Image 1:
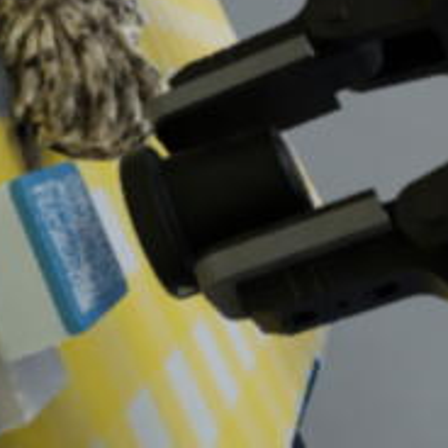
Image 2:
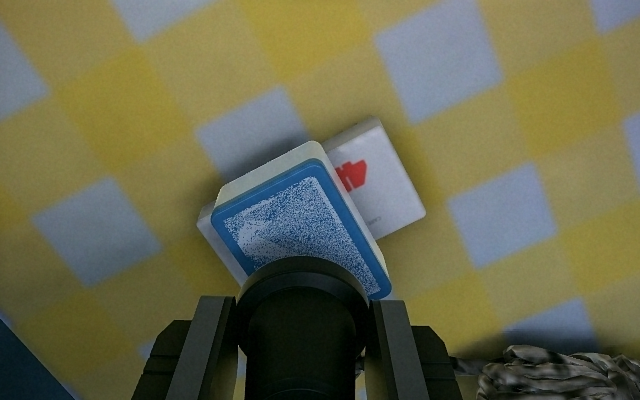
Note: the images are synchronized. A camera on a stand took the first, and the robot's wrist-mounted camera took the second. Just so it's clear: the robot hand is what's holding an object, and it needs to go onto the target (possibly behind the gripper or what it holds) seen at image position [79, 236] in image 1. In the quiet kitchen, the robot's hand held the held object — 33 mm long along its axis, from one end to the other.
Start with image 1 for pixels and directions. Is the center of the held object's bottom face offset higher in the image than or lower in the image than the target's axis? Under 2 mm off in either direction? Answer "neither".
Lower
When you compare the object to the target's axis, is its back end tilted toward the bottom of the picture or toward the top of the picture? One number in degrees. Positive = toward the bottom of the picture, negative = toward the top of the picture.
2
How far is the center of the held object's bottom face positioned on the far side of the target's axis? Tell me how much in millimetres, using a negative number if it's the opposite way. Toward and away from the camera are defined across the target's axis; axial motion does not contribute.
5.5
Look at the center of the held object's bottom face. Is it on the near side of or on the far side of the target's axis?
Far side
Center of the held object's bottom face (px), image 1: [148, 226]
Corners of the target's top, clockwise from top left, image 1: [19, 174], [74, 157], [132, 291], [86, 335]
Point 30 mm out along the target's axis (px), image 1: [209, 181]
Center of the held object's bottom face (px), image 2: [302, 309]
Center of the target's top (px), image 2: [304, 256]
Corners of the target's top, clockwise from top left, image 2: [204, 216], [318, 157], [396, 293], [292, 341]
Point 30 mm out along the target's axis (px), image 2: [305, 332]
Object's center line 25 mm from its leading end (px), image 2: [299, 390]
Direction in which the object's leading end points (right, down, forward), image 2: [-0.01, -0.45, 0.89]
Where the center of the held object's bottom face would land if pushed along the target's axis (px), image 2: [302, 278]
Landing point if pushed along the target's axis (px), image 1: [92, 249]
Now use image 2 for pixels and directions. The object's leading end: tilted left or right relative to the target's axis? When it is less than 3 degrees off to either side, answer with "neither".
neither
